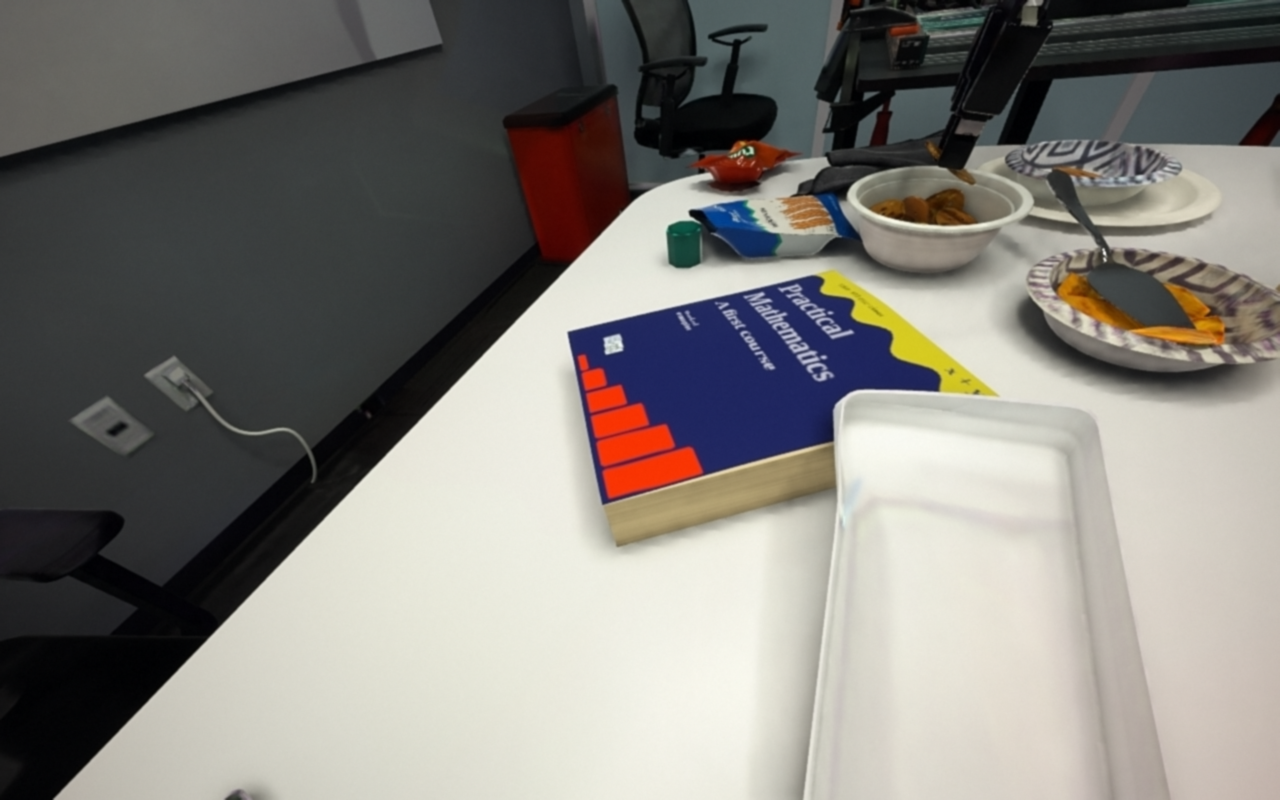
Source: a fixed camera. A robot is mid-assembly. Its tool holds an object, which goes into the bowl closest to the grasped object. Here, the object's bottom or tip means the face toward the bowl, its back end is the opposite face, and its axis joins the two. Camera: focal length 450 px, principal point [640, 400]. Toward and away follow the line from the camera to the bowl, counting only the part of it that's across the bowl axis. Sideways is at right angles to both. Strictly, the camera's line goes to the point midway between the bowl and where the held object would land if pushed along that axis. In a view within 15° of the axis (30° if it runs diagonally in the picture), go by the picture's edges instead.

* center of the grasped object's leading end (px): [948, 165]
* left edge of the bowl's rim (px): [857, 188]
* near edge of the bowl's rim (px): [924, 224]
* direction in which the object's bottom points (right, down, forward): [-0.42, 0.50, 0.76]
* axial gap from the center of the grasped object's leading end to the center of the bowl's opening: 28.6 mm
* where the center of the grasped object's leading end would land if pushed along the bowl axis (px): [937, 197]
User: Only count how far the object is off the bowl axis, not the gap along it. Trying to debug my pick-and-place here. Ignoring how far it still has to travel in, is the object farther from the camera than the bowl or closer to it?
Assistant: Closer
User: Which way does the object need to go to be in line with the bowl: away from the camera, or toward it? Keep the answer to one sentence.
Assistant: It needs to go away from the camera.
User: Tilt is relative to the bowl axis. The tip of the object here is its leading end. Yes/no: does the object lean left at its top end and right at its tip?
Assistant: no
